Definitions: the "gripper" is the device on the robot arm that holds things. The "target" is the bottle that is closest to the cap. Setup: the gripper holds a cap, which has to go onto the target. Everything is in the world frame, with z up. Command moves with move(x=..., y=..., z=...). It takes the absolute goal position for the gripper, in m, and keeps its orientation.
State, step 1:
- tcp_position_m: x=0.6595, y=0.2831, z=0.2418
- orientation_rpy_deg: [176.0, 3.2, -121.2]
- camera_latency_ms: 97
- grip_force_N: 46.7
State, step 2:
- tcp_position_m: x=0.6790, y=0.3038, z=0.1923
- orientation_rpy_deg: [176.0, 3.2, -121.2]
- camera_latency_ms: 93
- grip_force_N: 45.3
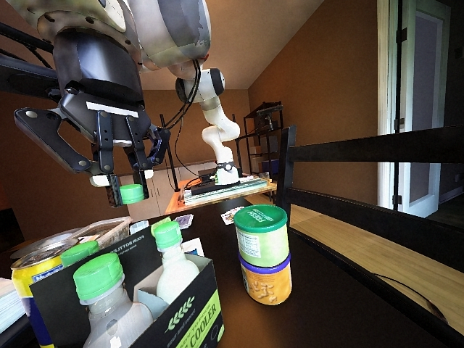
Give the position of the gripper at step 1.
x=0.6595, y=0.2831, z=0.2418
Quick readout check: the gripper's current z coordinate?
0.1923 m
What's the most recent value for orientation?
[176.0, 3.2, -121.2]
